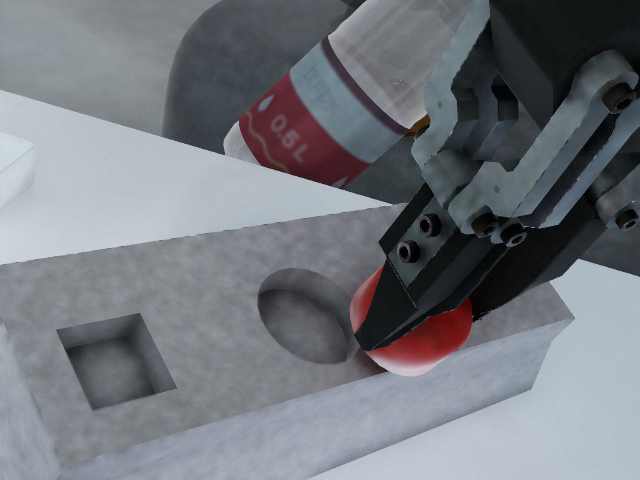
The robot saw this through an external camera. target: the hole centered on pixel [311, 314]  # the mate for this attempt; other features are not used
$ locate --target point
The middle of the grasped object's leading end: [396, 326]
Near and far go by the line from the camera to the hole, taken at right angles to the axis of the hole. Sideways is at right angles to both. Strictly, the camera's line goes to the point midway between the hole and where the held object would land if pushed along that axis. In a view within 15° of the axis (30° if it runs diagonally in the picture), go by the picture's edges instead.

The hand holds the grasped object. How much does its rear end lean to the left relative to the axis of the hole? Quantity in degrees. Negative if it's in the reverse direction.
-7
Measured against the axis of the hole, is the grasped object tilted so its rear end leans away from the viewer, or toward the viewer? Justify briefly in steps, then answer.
If it were straight, the grasped object would be seen about 48° from end-on
It's seen about 44° from end-on
Its rear end leans 48 - 44 = 4° toward the viewer, so its leading end points away from the viewer
Answer: Toward
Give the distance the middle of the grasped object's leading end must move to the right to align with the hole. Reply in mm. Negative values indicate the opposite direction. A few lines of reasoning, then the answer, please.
Leading end at [396, 326], hole at [311, 314]
Gap along the axis ≈ 6.3 mm
Pushed straight in, it lands at [386, 338]
Its miss has a component of 73.5 px to the right
Scale that way ≈ 3.49 px/mm
Offset = 73.5 / 3.49 = 21.1 mm
Answer: -21.1
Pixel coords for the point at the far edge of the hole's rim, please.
[337, 284]
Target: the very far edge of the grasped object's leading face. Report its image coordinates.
[419, 296]
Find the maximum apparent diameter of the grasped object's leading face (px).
109
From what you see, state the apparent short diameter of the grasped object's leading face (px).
78
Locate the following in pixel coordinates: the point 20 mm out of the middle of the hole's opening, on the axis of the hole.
[342, 272]
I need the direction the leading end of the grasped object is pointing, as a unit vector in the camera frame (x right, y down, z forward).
[-0.48, 0.51, 0.71]
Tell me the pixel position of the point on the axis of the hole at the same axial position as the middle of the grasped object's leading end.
[320, 302]
